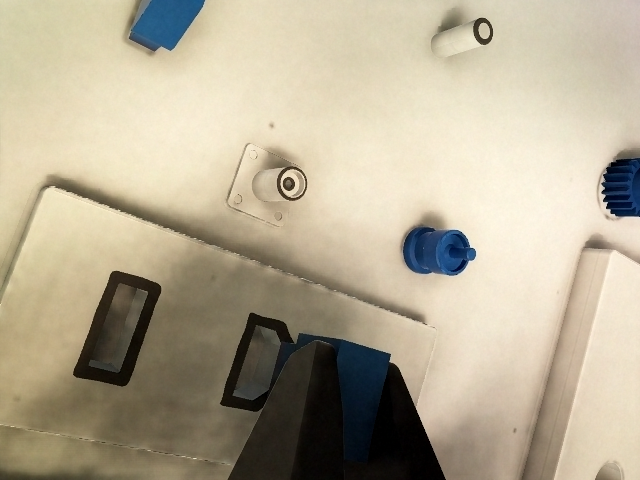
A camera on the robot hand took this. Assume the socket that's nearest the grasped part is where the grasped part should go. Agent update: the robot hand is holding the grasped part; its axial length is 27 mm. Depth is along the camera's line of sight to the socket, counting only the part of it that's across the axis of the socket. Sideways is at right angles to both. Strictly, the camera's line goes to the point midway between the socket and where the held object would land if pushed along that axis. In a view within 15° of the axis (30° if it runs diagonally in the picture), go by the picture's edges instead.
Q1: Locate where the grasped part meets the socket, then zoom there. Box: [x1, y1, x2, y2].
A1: [140, 250, 370, 480]
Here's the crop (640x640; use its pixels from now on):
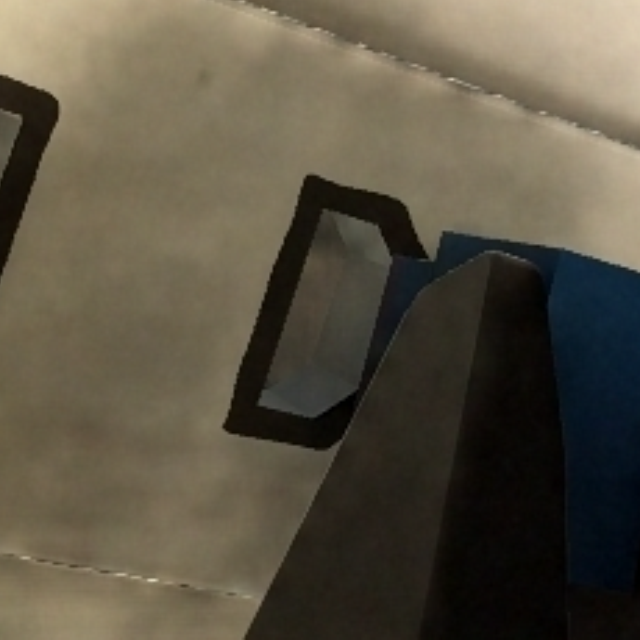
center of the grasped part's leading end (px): x=409, y=365
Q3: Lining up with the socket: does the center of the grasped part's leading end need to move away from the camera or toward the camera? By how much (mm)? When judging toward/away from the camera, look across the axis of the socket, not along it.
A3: away, 3.1 mm
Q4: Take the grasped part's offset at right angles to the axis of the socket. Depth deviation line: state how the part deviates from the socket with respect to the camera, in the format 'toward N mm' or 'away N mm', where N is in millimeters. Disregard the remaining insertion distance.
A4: toward 3.1 mm
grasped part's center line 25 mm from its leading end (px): x=581, y=417
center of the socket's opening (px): x=336, y=319
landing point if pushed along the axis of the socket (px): x=306, y=313
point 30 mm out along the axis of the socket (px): x=505, y=403
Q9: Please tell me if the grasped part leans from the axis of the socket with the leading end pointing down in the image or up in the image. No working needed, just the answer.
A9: down
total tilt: 6°
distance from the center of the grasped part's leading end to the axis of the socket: 3.2 mm
